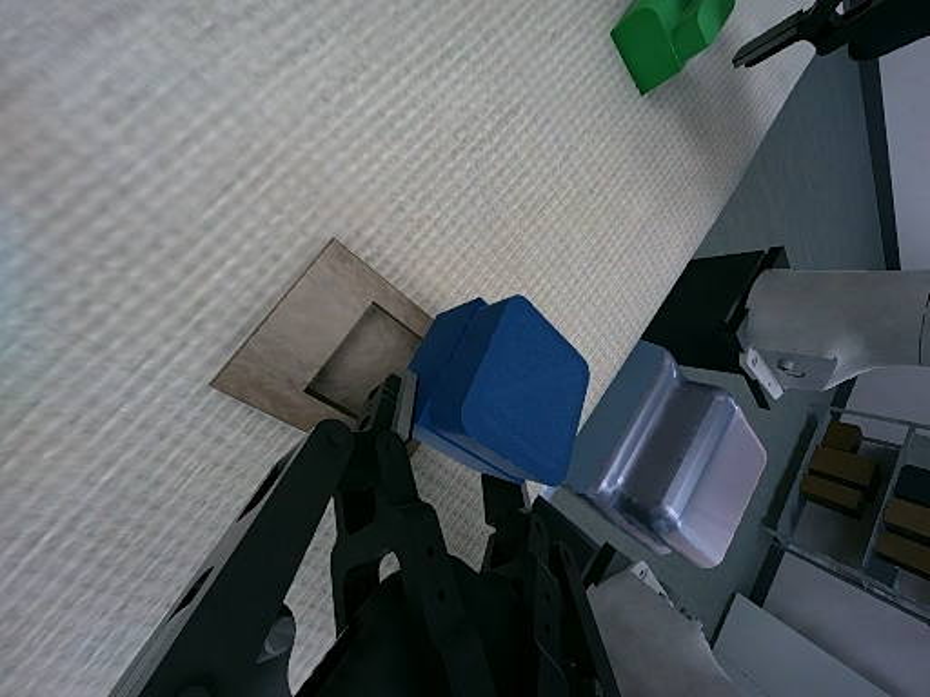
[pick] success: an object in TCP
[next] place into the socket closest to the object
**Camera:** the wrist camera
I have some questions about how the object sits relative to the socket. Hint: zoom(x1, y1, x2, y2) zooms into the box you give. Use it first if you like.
zoom(180, 190, 630, 640)
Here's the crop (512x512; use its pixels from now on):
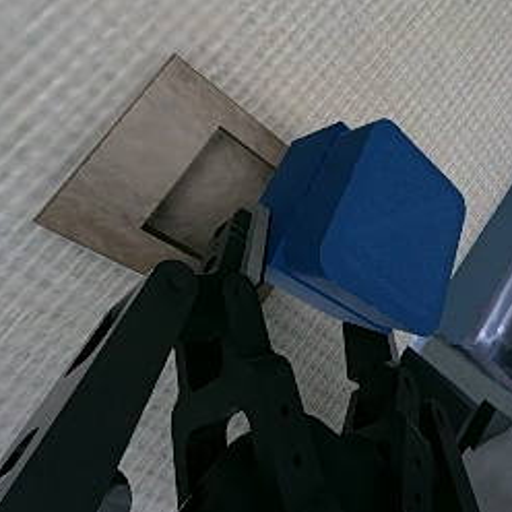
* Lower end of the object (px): (313, 229)
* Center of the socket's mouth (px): (233, 209)
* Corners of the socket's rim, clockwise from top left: (219, 125), (309, 193), (245, 286), (139, 228)
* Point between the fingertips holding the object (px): (311, 262)
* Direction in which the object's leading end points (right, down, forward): [-0.60, 0.13, 0.79]
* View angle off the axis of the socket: 16°
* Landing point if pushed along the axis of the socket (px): (287, 214)
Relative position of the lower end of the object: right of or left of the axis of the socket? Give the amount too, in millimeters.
Right, 30.9 mm
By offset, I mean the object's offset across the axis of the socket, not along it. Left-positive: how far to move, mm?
30.9 mm
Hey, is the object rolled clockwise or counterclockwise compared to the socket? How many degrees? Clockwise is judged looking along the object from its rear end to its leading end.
0°
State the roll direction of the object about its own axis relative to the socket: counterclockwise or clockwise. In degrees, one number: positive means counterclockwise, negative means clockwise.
0
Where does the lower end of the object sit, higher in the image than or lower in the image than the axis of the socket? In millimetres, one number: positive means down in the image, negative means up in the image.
5.9
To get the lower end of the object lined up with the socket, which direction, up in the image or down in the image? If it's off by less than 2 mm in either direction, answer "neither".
Up
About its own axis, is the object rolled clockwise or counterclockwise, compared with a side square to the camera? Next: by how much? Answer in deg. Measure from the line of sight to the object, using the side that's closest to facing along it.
Clockwise, 31°
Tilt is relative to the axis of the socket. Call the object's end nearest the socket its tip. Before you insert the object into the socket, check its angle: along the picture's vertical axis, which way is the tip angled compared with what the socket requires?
Down
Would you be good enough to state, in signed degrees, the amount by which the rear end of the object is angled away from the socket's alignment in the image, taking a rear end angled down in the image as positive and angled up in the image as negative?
-14°
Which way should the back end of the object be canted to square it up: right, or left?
It should be canted left.
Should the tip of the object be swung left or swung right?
It should be swung right.
